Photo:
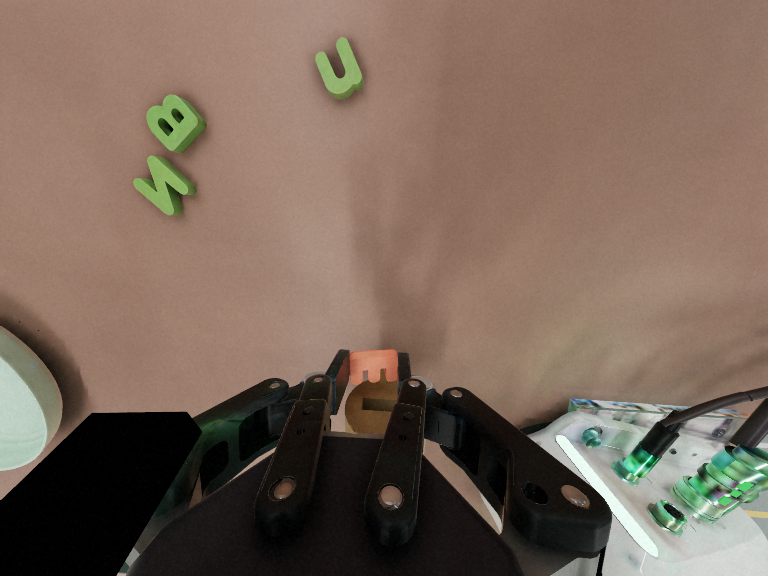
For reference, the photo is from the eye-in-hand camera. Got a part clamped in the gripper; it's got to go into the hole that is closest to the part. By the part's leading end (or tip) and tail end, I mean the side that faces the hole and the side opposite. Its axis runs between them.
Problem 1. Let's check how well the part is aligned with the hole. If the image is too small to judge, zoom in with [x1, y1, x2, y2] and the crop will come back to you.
[300, 330, 430, 460]
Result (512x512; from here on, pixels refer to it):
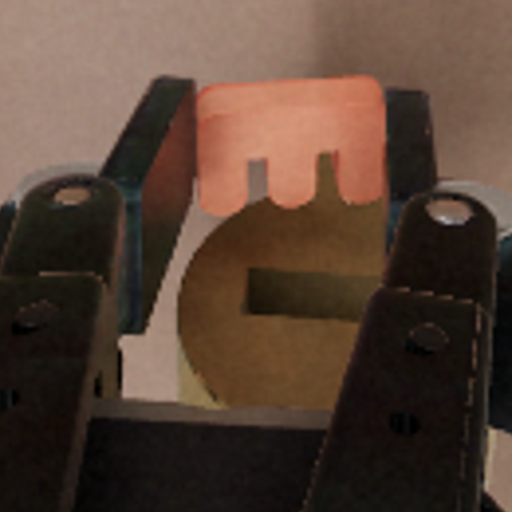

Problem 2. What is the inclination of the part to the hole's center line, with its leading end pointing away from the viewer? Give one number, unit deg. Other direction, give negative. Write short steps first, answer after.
Leading end at [290, 194]
20 mm back along its center line: [294, 96]
If it were straight, that would be at [295, 95]
The difference has a component of 0.6 px toward the viewer
At about 3.63 px/mm, that's 0.6 / 3.63 = 0.2 mm
Its tail end leans asin(0.2 / 20) = 1° that way, so its leading end points away from the viewer
Final answer: 1

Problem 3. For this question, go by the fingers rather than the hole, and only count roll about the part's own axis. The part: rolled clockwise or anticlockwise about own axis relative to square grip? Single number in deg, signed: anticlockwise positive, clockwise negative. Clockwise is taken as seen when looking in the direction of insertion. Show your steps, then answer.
Across its leading end, its midline runs from [202, 201] to [375, 188]
Square in the fingers, that would run from [203, 188] to [376, 200]
So it's rolled about 11° anticlockwise
Final answer: 11

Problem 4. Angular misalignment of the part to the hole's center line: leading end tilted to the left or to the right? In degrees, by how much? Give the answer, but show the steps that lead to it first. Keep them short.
Leading end at [290, 194]
20 mm back along its center line: [294, 96]
If it were straight, that would be at [295, 95]
The difference has a component of 1.1 px to the left
At about 6.07 px/mm, that's 1.1 / 6.07 = 0.2 mm
Its tail end leans asin(0.2 / 20) = 1° that way, so its leading end points to the right
Final answer: 1° right

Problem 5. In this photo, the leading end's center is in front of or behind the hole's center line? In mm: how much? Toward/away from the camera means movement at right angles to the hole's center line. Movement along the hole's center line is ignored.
8.8 mm behind

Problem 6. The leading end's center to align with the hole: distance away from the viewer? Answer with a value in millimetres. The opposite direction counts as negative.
-8.8

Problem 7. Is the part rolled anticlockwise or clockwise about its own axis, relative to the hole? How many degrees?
11° anticlockwise

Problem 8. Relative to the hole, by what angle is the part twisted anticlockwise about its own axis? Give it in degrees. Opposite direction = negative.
11

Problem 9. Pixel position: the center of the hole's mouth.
[344, 296]

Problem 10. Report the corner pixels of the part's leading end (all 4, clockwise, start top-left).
[201, 184], [370, 172], [379, 204], [203, 218]

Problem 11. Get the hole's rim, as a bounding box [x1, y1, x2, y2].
[240, 267, 447, 328]

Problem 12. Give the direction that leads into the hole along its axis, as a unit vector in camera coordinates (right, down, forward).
[-0.06, 0.94, 0.33]

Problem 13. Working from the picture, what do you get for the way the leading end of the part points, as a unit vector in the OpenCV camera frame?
[-0.05, 0.94, 0.34]

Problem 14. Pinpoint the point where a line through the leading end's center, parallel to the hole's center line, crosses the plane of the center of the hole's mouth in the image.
[287, 252]
